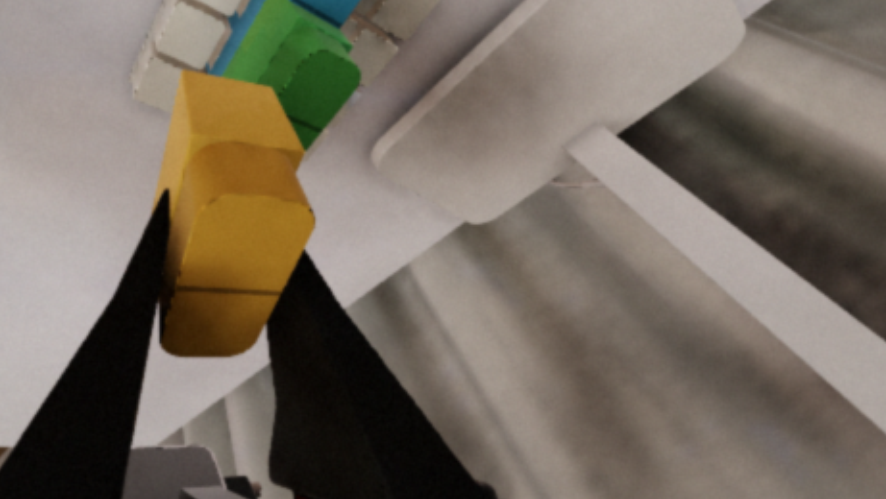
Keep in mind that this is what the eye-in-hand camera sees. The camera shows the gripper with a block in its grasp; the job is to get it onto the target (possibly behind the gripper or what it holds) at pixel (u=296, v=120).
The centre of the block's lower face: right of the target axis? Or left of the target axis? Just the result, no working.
Left

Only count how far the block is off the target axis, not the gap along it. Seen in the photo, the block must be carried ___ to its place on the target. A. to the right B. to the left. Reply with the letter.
A

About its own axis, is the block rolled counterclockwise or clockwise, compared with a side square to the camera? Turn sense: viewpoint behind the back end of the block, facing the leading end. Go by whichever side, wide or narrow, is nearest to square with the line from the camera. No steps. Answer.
Clockwise

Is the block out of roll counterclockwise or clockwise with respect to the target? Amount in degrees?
Counterclockwise, 14 degrees

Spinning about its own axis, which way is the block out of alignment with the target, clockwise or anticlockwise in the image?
It's out anticlockwise.

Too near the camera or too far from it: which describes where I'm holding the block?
Too near the camera.

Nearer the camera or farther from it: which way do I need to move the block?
Farther from it.

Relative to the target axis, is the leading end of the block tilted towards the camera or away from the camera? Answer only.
Away

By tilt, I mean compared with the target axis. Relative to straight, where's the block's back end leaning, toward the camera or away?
It's leaning toward the camera.
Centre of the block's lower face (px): [205, 159]
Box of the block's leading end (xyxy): [149, 68, 273, 228]
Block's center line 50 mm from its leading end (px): [225, 268]
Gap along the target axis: 22.9 mm
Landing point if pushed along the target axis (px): [198, 122]
